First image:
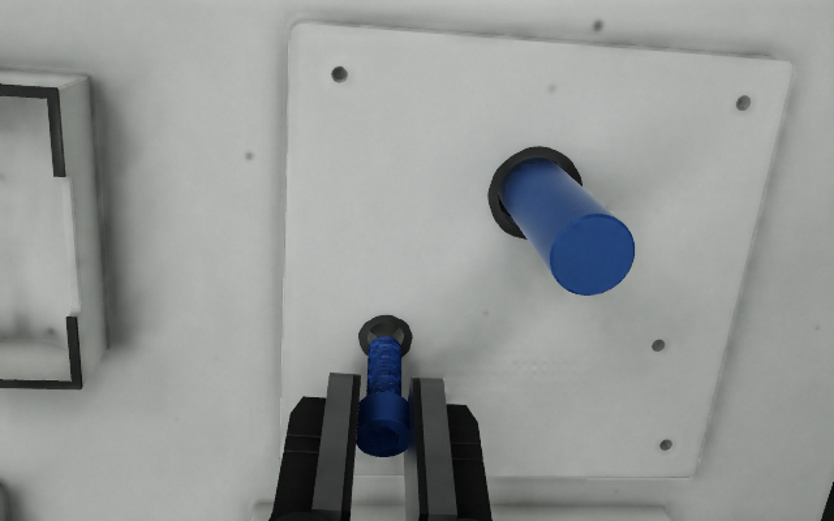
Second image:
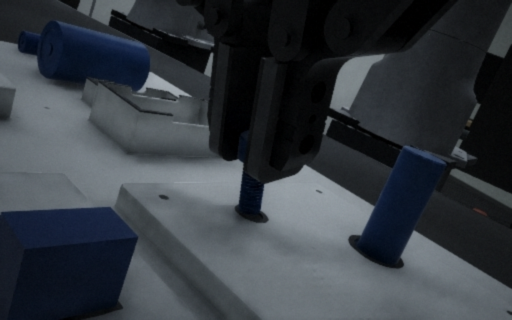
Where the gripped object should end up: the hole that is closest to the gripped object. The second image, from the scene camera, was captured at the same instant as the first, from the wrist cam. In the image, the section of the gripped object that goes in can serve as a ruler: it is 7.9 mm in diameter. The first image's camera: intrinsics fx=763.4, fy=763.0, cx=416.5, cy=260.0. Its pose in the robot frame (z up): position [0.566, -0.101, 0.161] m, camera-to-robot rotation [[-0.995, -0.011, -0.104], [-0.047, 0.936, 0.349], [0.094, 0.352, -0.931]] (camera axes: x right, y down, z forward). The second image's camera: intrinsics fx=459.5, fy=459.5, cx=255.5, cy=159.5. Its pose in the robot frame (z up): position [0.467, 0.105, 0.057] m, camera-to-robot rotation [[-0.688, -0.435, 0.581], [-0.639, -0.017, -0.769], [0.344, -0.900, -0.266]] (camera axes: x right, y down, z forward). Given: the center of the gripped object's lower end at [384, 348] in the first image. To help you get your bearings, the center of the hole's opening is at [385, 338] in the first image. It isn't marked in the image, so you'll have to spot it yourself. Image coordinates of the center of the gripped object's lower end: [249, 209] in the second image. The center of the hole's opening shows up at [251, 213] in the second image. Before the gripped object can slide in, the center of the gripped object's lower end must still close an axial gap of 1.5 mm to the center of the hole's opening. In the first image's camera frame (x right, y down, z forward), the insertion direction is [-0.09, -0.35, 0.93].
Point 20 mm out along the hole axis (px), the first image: [390, 380]
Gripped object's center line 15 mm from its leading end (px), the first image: [384, 394]
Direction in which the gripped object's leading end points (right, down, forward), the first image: [-0.02, -0.59, 0.80]
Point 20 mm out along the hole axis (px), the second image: [271, 162]
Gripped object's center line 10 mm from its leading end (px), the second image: [252, 184]
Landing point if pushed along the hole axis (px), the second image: [247, 213]
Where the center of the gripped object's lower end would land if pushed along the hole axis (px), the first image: [384, 345]

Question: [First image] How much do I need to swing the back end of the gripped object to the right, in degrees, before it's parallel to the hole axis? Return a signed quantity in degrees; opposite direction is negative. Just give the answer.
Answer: 5

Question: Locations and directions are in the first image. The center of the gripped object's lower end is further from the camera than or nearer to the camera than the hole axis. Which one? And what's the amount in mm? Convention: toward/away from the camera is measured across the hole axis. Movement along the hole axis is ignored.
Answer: 2 mm further

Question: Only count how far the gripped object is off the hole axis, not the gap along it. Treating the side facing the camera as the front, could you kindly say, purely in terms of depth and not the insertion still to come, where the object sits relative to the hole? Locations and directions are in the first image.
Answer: Behind it

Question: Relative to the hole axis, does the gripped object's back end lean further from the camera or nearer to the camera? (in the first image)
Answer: Further
